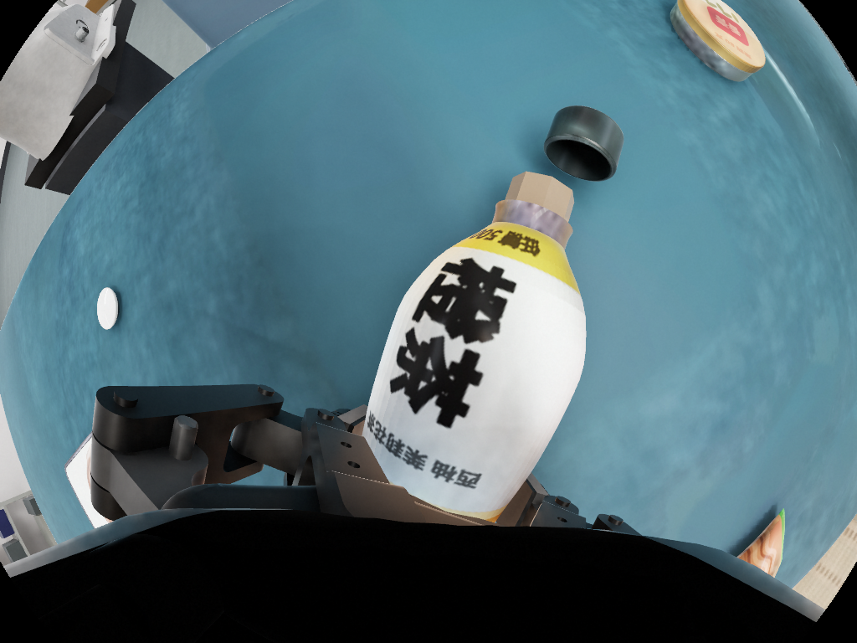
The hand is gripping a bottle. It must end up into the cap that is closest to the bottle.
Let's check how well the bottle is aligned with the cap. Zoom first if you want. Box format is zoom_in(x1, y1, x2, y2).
zoom_in(260, 40, 680, 460)
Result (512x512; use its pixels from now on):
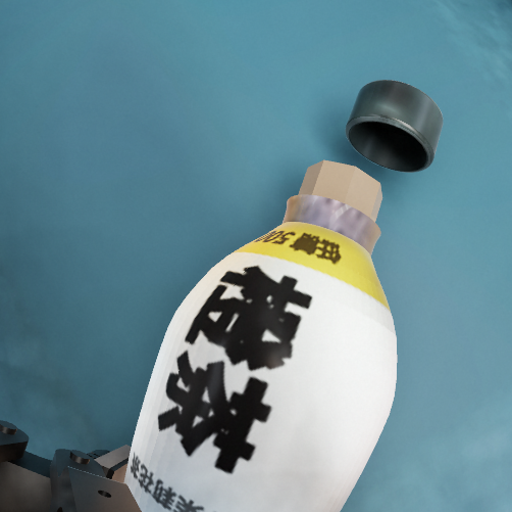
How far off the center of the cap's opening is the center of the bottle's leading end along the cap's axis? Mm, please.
17 mm
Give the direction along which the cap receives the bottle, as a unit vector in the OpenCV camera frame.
[0.40, -0.91, -0.06]
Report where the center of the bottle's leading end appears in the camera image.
(345, 182)
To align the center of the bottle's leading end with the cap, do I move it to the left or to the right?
Right
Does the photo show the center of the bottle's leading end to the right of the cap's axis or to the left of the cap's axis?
Left
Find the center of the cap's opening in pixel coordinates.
(388, 147)
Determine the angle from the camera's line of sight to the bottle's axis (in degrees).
65
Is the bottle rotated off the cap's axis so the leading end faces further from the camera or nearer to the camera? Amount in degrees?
0°
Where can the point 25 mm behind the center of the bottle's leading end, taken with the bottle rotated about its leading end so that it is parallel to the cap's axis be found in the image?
(317, 254)
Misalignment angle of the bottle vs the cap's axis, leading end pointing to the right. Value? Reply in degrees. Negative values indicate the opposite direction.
-3
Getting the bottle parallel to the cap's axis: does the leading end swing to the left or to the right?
Right
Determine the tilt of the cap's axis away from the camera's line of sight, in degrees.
59
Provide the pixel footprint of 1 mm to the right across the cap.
3.2
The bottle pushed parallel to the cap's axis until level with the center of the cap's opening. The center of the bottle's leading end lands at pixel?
(362, 137)
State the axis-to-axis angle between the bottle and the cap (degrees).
3
